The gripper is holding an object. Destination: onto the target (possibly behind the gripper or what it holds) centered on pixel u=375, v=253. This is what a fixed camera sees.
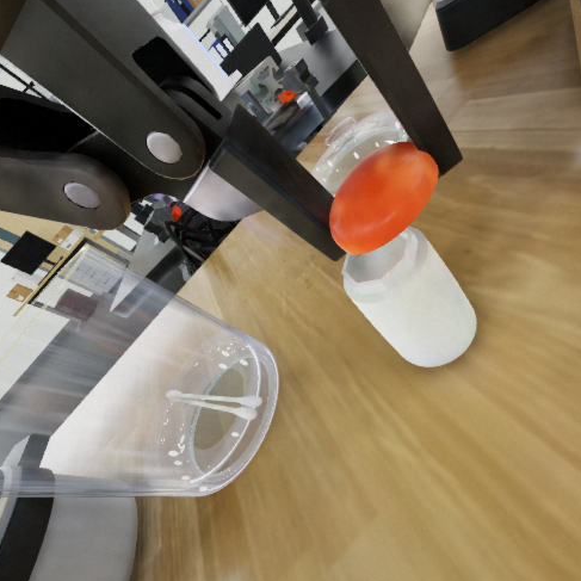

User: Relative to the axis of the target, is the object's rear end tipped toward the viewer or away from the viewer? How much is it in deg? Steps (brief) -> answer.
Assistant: Leading end at (384, 206)
10 mm back along its center line: (358, 175)
If it were straight, that would be at (363, 173)
The difference has a component of 1.9 px away from the viewer
At about 1.97 px/mm, that's 1.9 / 1.97 = 1.0 mm
Its rear end leans asin(1.0 / 10) = 6° that way, so its leading end points toward the viewer
So: Away, 6°
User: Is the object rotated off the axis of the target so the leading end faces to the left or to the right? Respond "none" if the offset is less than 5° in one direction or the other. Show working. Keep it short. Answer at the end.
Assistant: Leading end at (384, 206)
10 mm back along its center line: (358, 175)
If it were straight, that would be at (363, 173)
The difference has a component of 5.7 px to the left
At about 4.66 px/mm, that's 5.7 / 4.66 = 1.2 mm
Its rear end leans asin(1.2 / 10) = 7° that way, so its leading end points to the right
So: Right
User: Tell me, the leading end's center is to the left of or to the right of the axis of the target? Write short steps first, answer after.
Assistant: Leading end at (384, 206), target at (375, 253)
Gap along the axis ≈ 11.4 mm
Pushed straight on, it lands at (403, 237)
Its miss has a component of 32.8 px to the right
Scale that way ≈ 3.64 px/mm
Offset = 32.8 / 3.64 = 9.0 mm
So: Right
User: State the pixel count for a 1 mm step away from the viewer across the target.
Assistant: 2.1
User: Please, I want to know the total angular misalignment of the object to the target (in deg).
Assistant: 9°
